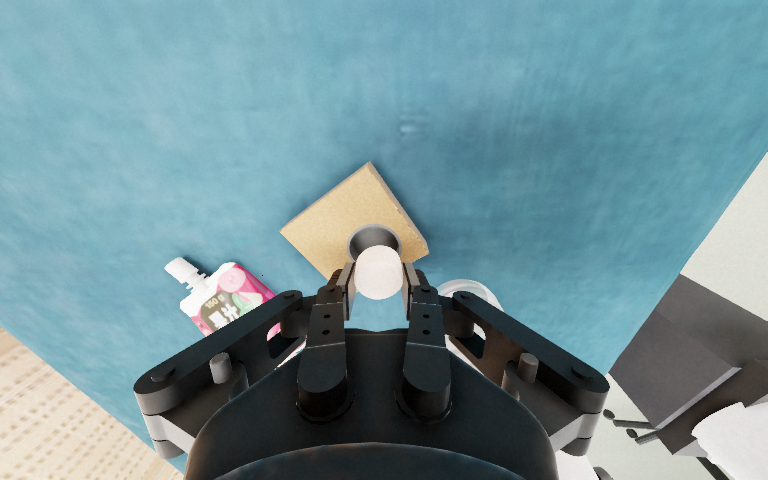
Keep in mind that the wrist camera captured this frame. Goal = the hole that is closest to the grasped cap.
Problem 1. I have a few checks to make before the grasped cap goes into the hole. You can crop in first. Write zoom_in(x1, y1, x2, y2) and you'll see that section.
zoom_in(310, 200, 420, 310)
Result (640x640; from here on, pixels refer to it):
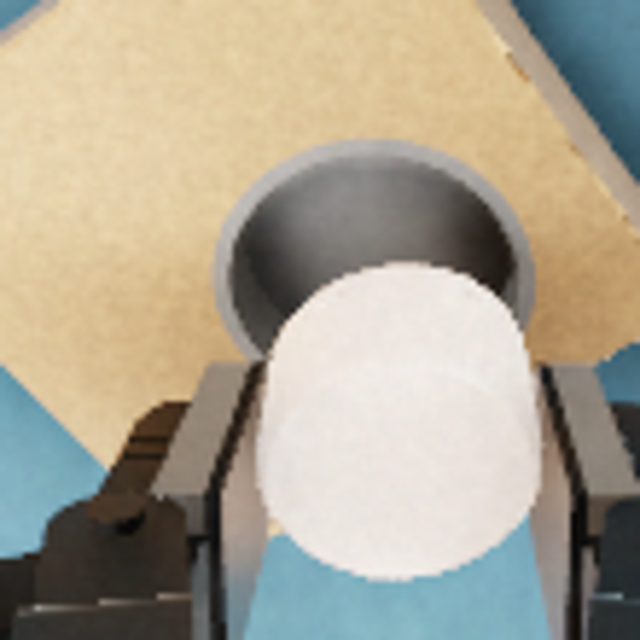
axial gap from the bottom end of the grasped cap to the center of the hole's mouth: 9.9 mm
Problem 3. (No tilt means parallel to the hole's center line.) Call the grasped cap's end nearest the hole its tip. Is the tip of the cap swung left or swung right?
It's swung left.
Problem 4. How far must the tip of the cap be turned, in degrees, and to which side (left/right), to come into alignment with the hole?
4 degrees, right
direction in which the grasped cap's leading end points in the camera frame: [-0.02, -0.48, 0.87]
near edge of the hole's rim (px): [389, 153]
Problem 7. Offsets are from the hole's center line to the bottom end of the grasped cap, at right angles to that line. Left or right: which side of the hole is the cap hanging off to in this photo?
right
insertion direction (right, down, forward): [0.04, -0.48, 0.88]
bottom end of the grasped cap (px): [398, 372]
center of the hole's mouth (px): [373, 284]
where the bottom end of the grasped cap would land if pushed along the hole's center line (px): [403, 329]
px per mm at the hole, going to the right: 7.7
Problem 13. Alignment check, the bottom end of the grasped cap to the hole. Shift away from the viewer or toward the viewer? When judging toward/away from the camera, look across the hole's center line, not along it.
toward
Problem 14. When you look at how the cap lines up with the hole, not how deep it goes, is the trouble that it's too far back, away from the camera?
Yes
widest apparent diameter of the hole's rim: 290 px
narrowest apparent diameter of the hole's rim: 247 px
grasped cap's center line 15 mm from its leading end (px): [398, 447]
